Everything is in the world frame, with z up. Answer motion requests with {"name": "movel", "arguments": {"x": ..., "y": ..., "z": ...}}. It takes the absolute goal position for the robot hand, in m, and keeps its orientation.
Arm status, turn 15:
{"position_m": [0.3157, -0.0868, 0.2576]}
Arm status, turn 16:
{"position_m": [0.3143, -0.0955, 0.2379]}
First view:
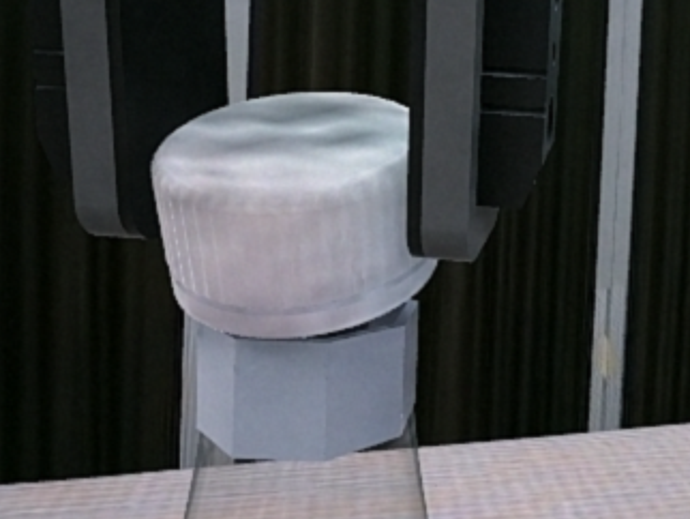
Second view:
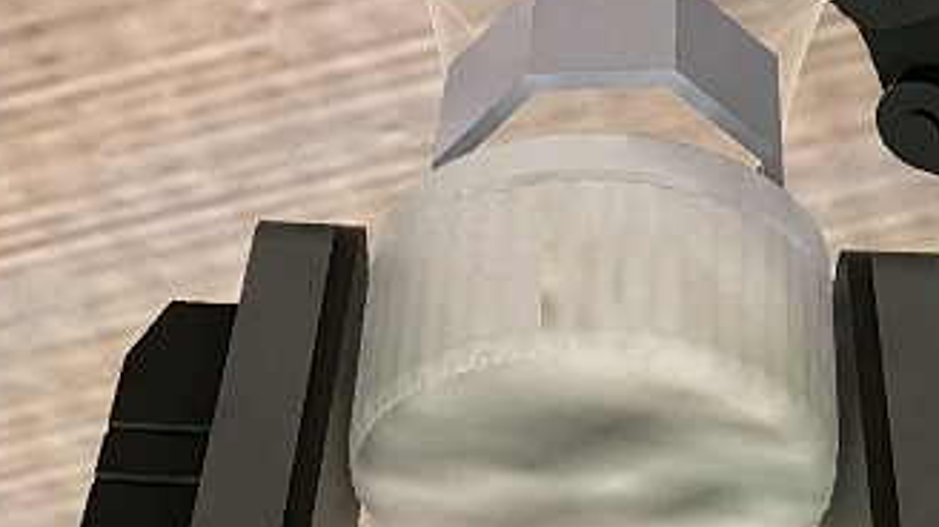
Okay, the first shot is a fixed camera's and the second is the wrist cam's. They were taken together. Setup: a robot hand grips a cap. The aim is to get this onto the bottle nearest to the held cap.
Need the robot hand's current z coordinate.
0.2379 m
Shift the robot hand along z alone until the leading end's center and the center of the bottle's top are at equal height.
{"name": "movel", "arguments": {"x": 0.3143, "y": -0.0955, "z": 0.2318}}
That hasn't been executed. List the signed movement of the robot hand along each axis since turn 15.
[-0.0014, -0.0087, -0.0197]
